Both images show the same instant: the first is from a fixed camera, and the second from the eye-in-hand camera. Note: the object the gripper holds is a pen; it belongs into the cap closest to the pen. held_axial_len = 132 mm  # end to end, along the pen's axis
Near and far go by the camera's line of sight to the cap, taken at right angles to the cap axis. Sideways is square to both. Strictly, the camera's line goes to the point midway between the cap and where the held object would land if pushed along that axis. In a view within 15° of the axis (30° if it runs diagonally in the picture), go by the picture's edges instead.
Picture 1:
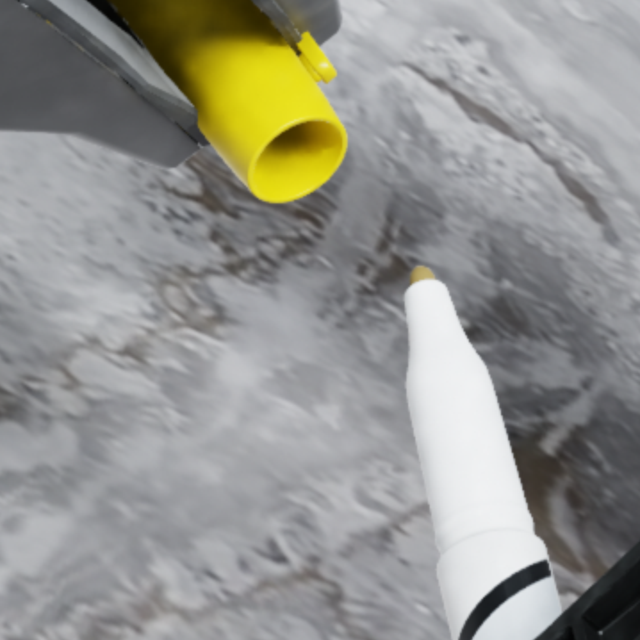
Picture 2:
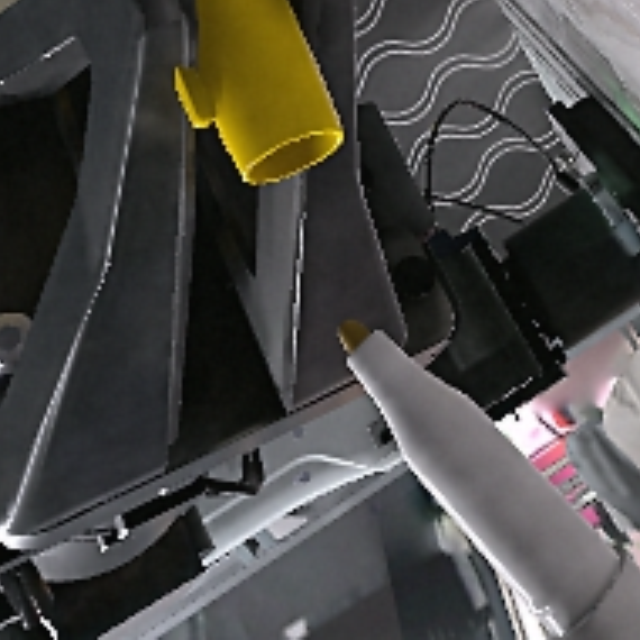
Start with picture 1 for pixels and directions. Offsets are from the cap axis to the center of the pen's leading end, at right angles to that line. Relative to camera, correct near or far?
Near
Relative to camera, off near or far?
Far
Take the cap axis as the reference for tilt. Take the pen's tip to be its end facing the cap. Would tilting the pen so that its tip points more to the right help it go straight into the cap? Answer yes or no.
no
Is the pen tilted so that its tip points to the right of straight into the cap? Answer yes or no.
yes
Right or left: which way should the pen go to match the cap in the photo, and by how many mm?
Left, 3.2 mm
